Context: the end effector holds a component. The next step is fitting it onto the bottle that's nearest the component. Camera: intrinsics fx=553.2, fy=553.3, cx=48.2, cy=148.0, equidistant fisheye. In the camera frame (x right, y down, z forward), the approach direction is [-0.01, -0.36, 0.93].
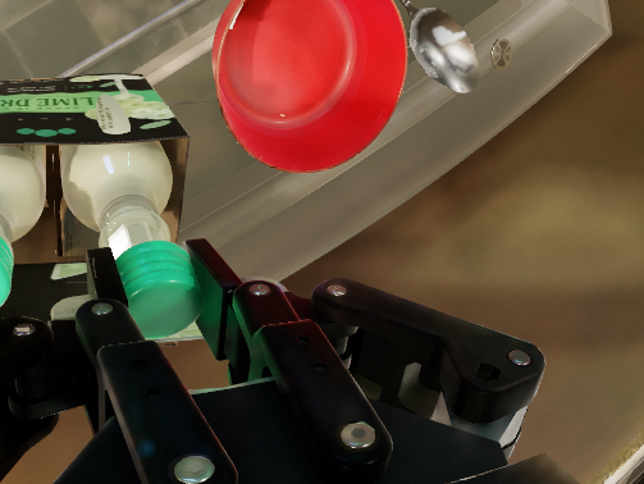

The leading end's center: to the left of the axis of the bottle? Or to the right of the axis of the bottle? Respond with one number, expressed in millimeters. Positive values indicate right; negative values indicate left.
2.2
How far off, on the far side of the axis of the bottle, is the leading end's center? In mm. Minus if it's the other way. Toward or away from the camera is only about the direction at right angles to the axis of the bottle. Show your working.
Leading end at [150, 270], bottle at [142, 267]
Gap along the axis ≈ 11.3 mm
Pushed straight on, it lands at [144, 251]
Its miss has a component of 15.0 px to the near side
Scale that way ≈ 2.56 px/mm
Offset = 15.0 / 2.56 = 5.9 mm
=> -5.9
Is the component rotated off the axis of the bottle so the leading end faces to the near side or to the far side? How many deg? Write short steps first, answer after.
Leading end at [150, 270]
10 mm back along its center line: [156, 294]
If it were straight, that would be at [155, 289]
The difference has a component of 5.2 px to the far side
At about 2.72 px/mm, that's 5.2 / 2.72 = 1.9 mm
Its tail end leans asin(1.9 / 10) = 11° that way, so its leading end points to the near side
=> Near side, 11°
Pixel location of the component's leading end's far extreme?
[157, 296]
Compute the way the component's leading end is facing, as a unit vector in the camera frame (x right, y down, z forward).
[-0.04, -0.53, 0.85]
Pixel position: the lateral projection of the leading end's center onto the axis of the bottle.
[147, 287]
